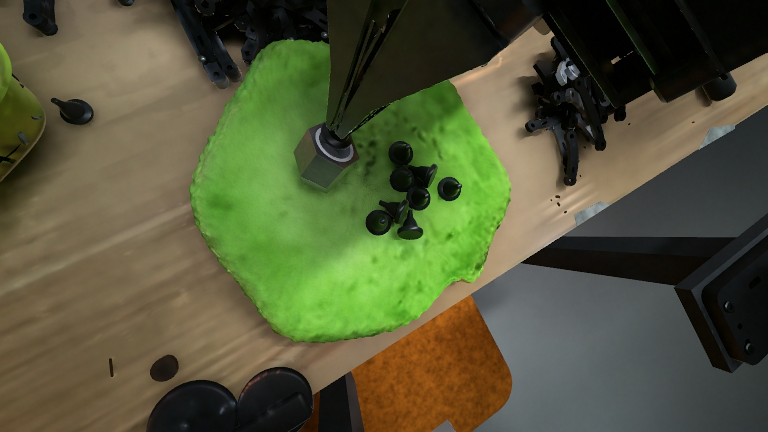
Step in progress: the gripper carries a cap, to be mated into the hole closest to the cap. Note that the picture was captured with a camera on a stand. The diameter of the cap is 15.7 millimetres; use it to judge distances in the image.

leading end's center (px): [335, 137]
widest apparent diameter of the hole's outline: 37 px
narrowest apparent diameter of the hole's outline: 22 px
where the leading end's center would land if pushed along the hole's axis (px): [332, 140]
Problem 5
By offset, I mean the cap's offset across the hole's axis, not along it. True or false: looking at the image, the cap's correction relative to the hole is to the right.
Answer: True
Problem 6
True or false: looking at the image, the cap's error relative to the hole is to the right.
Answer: False
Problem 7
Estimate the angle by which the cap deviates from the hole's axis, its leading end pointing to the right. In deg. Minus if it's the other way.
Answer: +1
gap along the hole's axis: 3 mm
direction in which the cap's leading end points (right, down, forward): [-0.55, 0.39, 0.74]
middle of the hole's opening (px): [335, 143]
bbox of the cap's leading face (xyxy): [319, 123, 349, 151]
